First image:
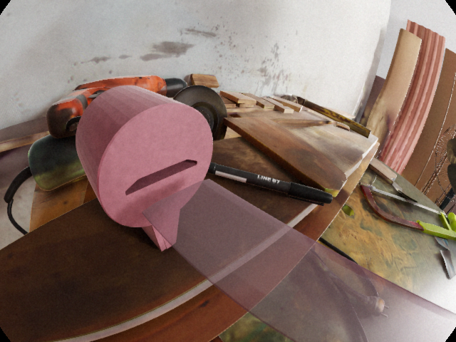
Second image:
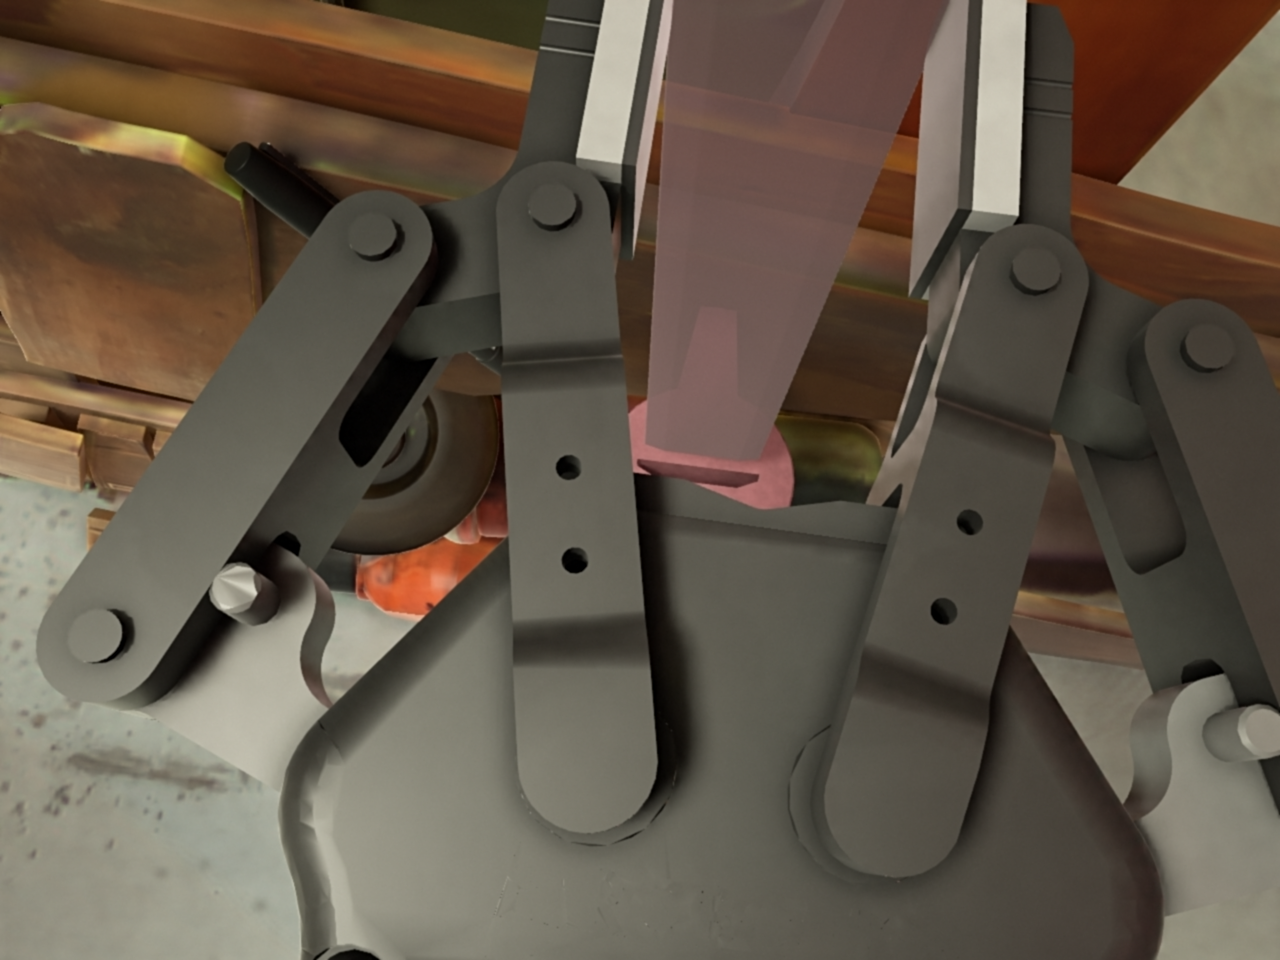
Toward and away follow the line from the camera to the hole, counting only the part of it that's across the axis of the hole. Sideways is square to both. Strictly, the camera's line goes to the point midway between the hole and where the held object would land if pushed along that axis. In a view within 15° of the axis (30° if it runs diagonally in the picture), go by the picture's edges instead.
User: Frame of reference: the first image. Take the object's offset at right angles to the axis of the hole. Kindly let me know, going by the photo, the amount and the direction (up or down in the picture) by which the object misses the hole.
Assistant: Down, 2.2 mm

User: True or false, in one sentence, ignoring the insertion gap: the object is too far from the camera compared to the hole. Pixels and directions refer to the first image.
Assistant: True, it is too far from the camera.

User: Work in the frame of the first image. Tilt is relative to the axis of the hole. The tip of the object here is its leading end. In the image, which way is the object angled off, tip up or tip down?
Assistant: Tip down

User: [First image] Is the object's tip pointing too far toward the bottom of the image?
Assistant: Yes

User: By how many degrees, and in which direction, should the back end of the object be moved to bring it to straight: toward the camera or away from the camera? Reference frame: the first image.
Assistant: 4.9°, away from the camera
